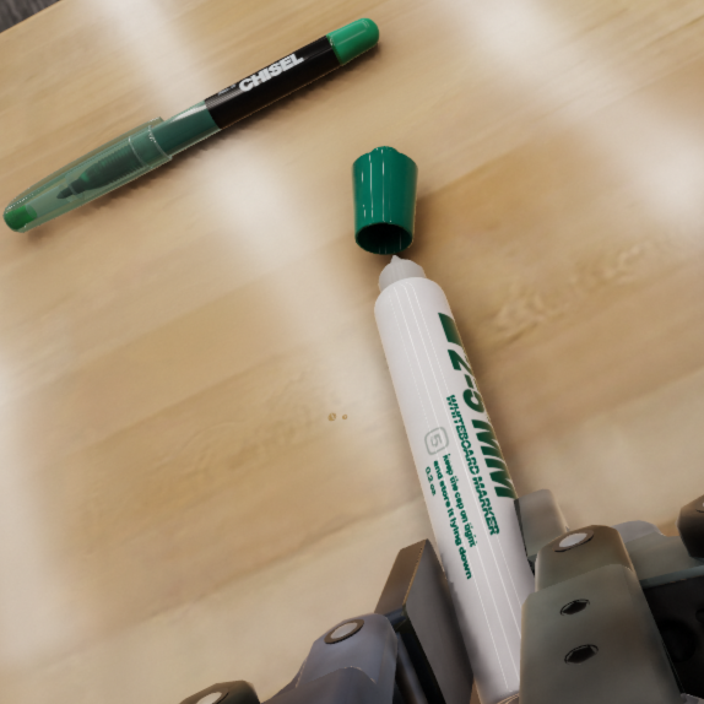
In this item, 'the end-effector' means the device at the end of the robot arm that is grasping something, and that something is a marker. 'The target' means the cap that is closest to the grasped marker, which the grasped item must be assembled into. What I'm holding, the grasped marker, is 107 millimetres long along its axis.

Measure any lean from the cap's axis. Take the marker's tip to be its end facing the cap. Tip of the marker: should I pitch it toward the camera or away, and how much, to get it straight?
Toward, 12°
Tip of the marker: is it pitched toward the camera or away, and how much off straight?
Away, 12°
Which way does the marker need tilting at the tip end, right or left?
Right
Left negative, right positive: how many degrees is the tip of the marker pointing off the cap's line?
-13°
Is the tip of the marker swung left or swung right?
It's swung left.
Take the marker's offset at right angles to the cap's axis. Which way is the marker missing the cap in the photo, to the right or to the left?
It's missing it to the right.
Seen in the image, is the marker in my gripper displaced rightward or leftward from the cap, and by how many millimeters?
Rightward, 2.7 mm
